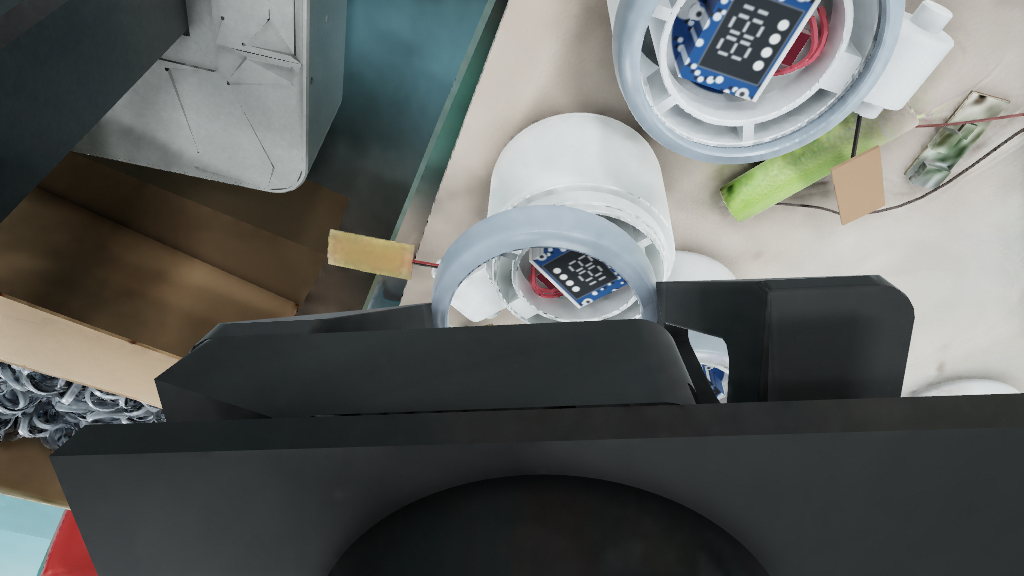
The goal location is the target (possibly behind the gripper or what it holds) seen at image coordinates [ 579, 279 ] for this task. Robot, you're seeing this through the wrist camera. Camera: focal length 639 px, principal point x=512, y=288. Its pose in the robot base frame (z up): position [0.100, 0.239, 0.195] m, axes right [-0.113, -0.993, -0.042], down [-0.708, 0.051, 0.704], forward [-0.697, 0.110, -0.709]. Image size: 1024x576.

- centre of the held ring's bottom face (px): x=543, y=302
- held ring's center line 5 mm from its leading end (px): x=543, y=314
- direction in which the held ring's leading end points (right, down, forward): [0.04, -0.59, 0.81]
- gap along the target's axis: 17.8 mm
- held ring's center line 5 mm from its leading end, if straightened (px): x=543, y=316

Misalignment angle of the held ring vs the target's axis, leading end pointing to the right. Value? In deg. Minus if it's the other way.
-0.7

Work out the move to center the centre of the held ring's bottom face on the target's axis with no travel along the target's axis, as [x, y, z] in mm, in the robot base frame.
[-9.2, -9.6, 0.0]

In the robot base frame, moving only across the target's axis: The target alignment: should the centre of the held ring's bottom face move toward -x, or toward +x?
-x

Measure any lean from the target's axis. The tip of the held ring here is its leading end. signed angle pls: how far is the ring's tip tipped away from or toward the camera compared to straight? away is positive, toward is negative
+8.5°

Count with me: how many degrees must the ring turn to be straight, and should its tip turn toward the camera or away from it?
8.5 degrees, toward the camera.

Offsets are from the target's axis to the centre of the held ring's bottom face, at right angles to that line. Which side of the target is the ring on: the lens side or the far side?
the lens side

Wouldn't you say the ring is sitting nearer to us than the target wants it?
Yes

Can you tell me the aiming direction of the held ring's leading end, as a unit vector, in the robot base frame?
[-0.15, 0.02, -0.99]
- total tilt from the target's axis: 8.5 deg
